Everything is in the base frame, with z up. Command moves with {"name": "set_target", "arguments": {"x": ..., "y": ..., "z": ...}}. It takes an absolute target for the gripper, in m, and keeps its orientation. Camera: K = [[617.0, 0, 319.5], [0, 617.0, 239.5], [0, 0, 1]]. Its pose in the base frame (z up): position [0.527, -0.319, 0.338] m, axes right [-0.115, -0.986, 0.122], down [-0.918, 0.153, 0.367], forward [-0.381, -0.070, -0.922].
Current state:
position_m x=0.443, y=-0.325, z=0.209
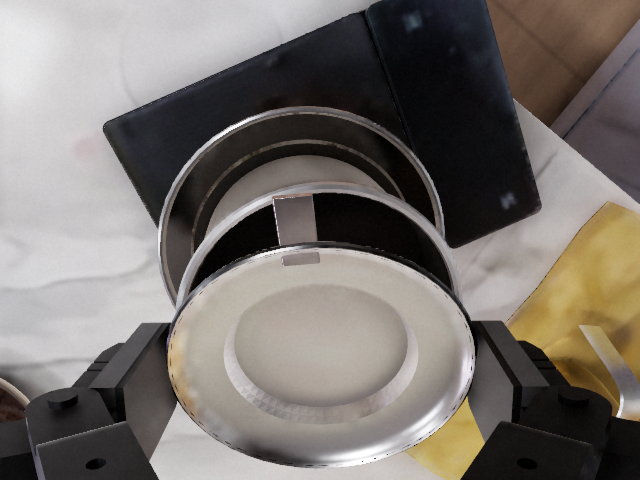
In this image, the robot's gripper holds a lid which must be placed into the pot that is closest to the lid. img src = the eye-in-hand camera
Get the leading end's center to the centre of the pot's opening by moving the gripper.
{"name": "set_target", "arguments": {"x": 0.444, "y": -0.327, "z": 0.201}}
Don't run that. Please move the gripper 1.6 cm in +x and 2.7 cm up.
{"name": "set_target", "arguments": {"x": 0.459, "y": -0.325, "z": 0.236}}
